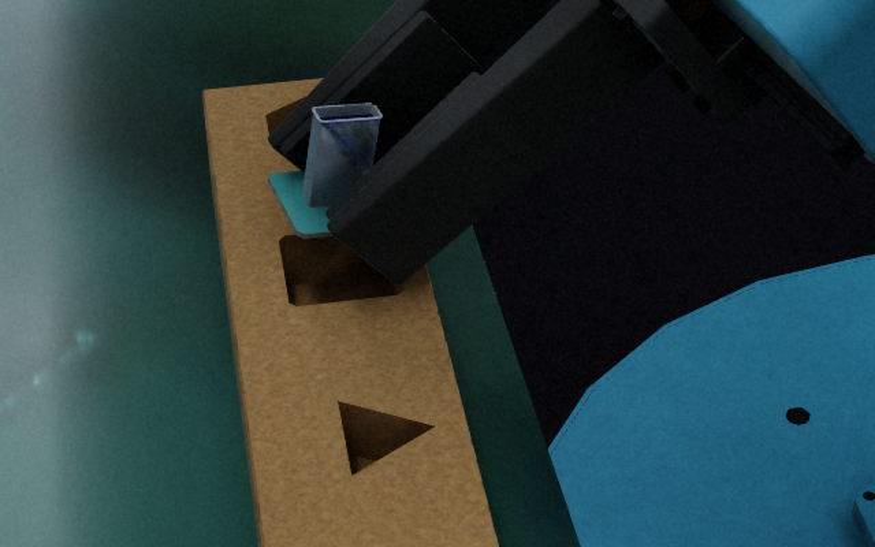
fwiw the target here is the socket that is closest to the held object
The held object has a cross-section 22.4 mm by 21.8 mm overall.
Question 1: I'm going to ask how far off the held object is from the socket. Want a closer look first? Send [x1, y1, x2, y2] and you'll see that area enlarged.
[170, 20, 530, 380]
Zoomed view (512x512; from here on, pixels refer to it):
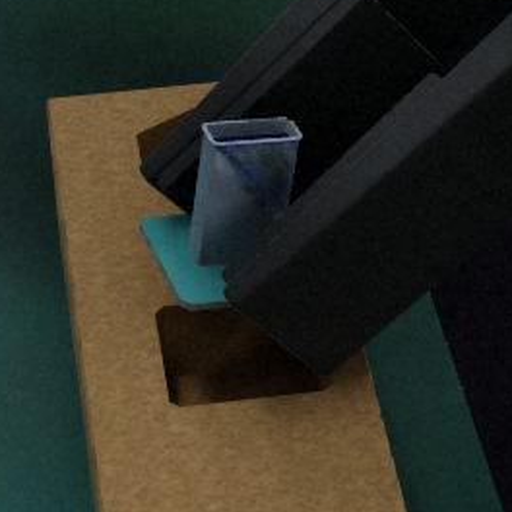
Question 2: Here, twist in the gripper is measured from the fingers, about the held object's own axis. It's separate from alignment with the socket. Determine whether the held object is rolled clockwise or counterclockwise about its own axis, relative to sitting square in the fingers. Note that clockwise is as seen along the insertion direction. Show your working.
Across its lower end, its midline runs from (158, 274) to (304, 261)
Square in the fingers, that would run from (160, 278) to (302, 258)
So it's rolled about 5° clockwise
Final answer: clockwise
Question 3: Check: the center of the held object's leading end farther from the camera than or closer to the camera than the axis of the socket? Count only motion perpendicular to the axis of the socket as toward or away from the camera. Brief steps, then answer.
Lower end at (232, 268), socket at (242, 347)
Gap along the axis ≈ 12.3 mm
Pushed straight in, it lands at (235, 334)
Its miss has a component of 13.6 px farther from the camera
Scale that way ≈ 4.37 px/mm
Offset = 13.6 / 4.37 = 3.1 mm
Final answer: farther
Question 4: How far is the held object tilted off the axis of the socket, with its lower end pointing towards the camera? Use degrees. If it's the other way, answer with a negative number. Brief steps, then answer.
Lower end at (232, 268)
20 mm back along its center line: (249, 150)
If it were straight, that would be at (226, 154)
The difference has a component of 5.4 px farther from the camera
At about 4.21 px/mm, that's 5.4 / 4.21 = 1.3 mm
Its back end leans asin(1.3 / 20) = 4° that way, so its lower end points closer to the camera
Final answer: 4
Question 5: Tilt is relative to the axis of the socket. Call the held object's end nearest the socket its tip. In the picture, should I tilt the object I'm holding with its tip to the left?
No
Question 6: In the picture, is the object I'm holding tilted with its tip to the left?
Yes
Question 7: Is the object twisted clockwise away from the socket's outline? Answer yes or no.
No
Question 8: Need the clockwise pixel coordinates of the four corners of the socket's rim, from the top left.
(153, 307), (311, 290), (334, 389), (170, 408)
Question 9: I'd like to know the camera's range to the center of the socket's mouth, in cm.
39.8 cm
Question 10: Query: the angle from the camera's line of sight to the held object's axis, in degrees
56
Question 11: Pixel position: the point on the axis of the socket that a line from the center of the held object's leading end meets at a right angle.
(239, 281)
